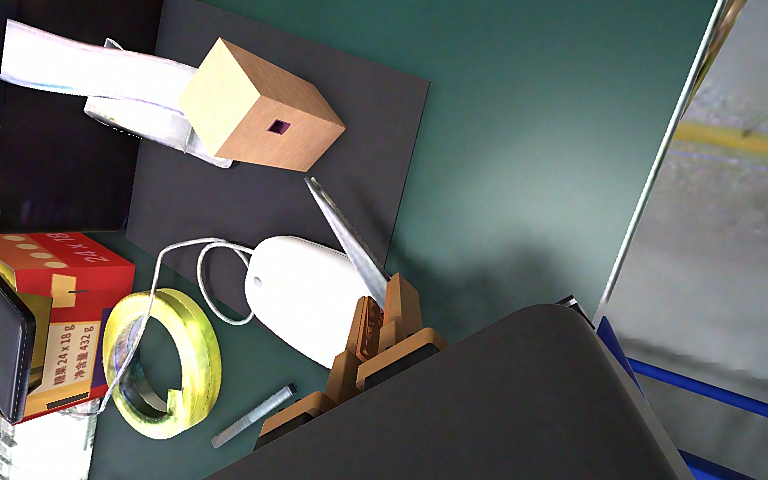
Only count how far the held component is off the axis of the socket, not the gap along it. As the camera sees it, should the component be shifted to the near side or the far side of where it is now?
the far side
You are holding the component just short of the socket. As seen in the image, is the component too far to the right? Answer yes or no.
No
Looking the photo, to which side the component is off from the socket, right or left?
Left
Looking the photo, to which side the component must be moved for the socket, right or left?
Right
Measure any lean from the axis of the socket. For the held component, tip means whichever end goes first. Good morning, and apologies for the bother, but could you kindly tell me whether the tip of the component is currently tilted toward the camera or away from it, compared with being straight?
Toward
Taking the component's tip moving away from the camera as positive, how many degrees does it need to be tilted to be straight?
9.9°
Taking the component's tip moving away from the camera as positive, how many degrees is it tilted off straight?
-9.9°
